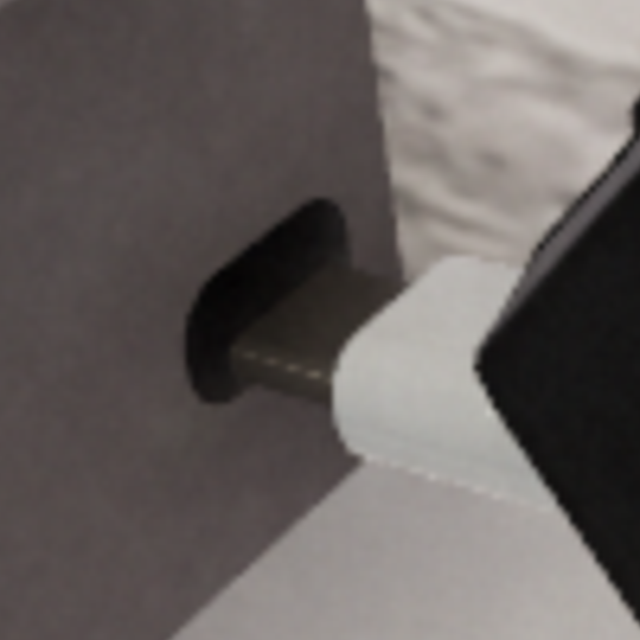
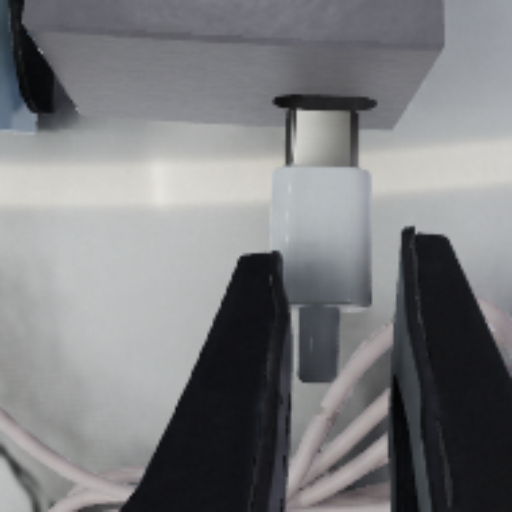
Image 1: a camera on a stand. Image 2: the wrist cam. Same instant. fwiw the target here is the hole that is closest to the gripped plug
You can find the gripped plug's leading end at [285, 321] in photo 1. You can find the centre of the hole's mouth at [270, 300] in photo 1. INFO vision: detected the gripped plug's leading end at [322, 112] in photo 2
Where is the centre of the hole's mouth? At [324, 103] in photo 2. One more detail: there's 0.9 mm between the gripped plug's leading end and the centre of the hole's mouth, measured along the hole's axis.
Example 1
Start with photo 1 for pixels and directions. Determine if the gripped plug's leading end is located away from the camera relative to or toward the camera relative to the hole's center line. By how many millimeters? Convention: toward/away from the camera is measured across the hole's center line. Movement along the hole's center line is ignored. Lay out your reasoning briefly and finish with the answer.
Photo 1: leading end at [285, 321], hole at [270, 300]
Photo 2: leading end at [322, 112], hole at [324, 103]
Let g be the gap along the axis, d the offset away from photo 1's camera, and s the offset downward in photo 1
s ≈ 0.7 mm
In photo 1 it looks 1.0 mm out along the axis: 0.81 g + 0.59 d = 1.0
In photo 2 it looks -0.2 mm across the axis (right is positive): 0.66 d - 0.75 s = -0.2
Solving: g = 0.9 mm, d = 0.5 mm
Final answer: 0.5 mm away

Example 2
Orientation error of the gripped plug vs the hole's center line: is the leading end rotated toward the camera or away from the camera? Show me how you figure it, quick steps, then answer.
Leading end at [285, 321]
10 mm back along its center line: [458, 366]
If it were straight, that would be at [461, 385]
The difference has a component of 8.3 px toward the camera
At about 11.79 px/mm, that's 8.3 / 11.79 = 0.7 mm
Its tail end leans asin(0.7 / 10) = 4° that way, so its leading end points away from the camera
Final answer: away

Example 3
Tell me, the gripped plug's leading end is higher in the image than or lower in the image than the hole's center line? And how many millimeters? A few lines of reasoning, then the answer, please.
Leading end at [285, 321], hole at [270, 300]
Gap along the axis ≈ 0.9 mm
Pushed straight in, it lands at [270, 315]
Its miss has a component of 14.2 px down in the image
Scale that way ≈ 21.64 px/mm
Offset = 14.2 / 21.64 = 0.7 mm
Final answer: 0.7 mm lower
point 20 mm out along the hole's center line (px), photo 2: [320, 279]
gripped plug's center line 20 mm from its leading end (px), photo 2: [319, 285]
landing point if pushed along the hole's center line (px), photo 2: [322, 104]
